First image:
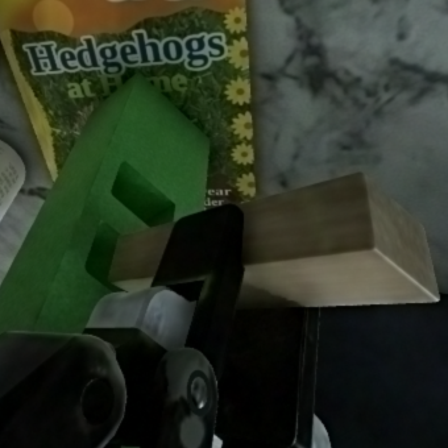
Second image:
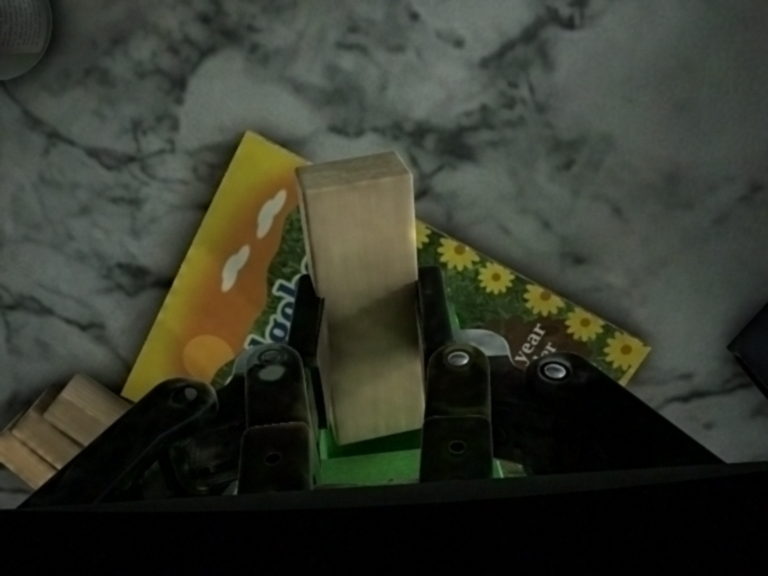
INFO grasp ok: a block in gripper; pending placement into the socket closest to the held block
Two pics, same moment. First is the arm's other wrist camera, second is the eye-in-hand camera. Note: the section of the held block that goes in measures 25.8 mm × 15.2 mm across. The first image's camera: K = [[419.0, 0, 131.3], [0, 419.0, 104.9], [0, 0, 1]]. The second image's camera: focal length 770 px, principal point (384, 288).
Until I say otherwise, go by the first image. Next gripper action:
Swing the block's back end 10 degrees toward the top of the picture and 9 degrees to the far side, pivoting on its leading end. Turn it 11 degrees clockwise, as seen from its back end. Shift the block 3.0 mm toward the top of the picture. Then slide it straight in.

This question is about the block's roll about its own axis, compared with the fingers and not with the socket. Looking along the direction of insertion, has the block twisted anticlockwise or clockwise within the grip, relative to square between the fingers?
anticlockwise

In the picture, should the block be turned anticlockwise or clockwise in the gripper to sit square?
clockwise
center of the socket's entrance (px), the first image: (127, 270)
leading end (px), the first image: (142, 274)
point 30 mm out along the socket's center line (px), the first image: (196, 235)
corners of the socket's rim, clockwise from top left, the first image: (101, 218), (165, 270), (156, 326), (82, 270)
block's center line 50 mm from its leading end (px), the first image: (279, 251)
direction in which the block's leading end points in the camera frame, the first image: [-0.63, 0.38, 0.68]
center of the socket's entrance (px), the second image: (373, 435)
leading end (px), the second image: (376, 421)
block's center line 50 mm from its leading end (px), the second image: (357, 268)
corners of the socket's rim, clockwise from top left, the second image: (322, 425), (425, 412), (430, 447), (317, 460)
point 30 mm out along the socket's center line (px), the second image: (359, 339)
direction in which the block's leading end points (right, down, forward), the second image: [0.09, 0.85, 0.52]
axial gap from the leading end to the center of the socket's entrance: 6.0 mm
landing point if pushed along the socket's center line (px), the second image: (379, 439)
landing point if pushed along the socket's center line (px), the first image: (129, 280)

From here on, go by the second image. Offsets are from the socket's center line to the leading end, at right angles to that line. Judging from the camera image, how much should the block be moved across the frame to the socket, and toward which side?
1.4 mm toward the left

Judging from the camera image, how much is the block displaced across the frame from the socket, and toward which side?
1.4 mm toward the right
